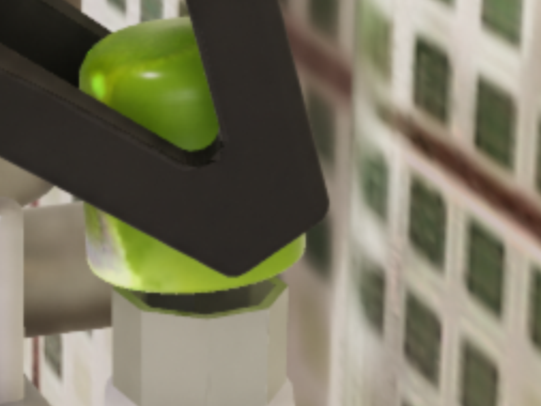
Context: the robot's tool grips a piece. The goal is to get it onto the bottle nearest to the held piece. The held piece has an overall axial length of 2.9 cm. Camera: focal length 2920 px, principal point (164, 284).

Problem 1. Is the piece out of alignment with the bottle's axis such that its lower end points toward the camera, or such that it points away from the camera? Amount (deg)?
Toward, 1 degree

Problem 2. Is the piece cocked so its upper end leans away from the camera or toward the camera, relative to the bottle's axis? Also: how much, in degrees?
Away, 1 degree

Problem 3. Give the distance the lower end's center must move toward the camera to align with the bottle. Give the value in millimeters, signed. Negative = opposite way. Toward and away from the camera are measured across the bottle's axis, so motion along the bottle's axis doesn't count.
2

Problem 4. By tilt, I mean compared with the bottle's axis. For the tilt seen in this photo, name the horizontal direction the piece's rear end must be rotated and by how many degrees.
Right, 4°

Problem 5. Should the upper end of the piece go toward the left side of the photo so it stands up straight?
No

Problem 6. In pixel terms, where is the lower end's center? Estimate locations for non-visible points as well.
(196, 257)

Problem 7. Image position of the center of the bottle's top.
(200, 286)

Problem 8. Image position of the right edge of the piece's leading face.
(305, 251)

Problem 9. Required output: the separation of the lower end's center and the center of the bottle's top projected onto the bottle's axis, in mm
3 mm

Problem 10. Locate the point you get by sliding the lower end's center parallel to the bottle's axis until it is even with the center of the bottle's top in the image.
(196, 281)

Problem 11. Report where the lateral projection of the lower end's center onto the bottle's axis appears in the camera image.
(201, 261)

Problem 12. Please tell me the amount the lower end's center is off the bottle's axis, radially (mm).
2 mm
